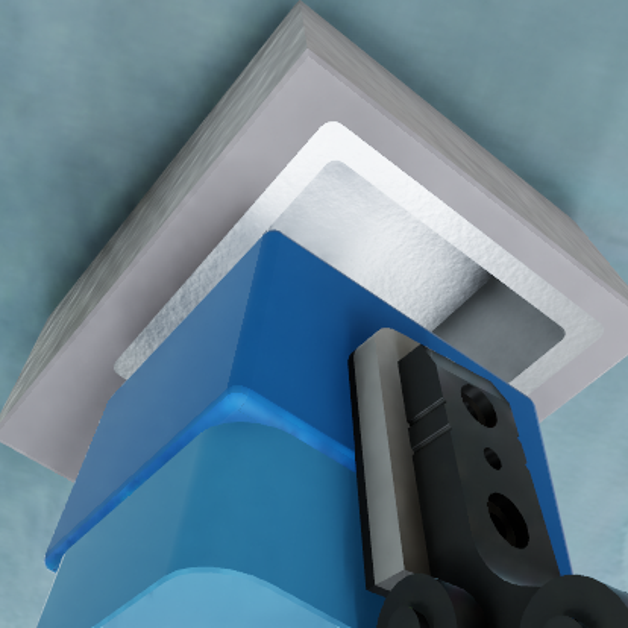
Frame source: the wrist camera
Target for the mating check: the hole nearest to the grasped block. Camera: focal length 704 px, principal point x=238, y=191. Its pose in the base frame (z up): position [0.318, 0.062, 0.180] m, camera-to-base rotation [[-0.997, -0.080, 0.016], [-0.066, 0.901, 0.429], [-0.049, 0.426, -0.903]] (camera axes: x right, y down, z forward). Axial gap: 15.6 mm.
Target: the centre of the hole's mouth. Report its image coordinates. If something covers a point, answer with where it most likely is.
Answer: x=350, y=350
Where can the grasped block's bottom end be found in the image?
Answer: x=306, y=398
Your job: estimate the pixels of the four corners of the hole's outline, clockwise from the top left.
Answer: x=333, y=155, x=570, y=333, x=363, y=501, x=143, y=366
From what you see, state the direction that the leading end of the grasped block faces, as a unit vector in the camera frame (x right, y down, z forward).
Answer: [0.17, -0.54, 0.83]
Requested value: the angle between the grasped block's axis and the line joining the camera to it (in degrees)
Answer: 49
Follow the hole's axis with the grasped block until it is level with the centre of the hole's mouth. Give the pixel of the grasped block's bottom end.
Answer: x=304, y=350
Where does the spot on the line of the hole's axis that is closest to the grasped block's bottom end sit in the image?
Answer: x=357, y=398
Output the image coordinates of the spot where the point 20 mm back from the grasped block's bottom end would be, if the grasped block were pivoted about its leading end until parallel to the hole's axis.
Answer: x=311, y=474
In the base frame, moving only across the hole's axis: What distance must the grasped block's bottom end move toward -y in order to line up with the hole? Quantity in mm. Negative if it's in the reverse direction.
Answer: 1.1
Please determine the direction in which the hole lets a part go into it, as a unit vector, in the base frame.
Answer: [0.00, 0.00, -1.00]
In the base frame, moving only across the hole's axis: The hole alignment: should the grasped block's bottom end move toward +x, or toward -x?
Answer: -x
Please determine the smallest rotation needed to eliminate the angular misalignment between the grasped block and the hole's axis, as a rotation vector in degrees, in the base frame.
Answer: [8, -6, 0]
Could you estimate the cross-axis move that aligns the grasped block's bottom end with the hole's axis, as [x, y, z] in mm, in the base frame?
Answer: [-10.3, -1.1, 0.0]
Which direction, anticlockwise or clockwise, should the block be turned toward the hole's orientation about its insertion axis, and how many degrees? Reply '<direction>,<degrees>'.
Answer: clockwise,2
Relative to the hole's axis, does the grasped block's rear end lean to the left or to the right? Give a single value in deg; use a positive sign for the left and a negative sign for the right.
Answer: 8
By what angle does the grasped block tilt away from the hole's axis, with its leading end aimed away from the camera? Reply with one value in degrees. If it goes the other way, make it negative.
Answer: -7
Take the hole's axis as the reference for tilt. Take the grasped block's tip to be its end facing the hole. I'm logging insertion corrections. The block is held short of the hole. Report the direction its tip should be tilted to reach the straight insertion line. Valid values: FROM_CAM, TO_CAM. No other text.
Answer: FROM_CAM
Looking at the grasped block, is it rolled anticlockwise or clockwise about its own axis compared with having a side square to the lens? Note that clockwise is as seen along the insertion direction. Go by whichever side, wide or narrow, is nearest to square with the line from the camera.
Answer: Clockwise
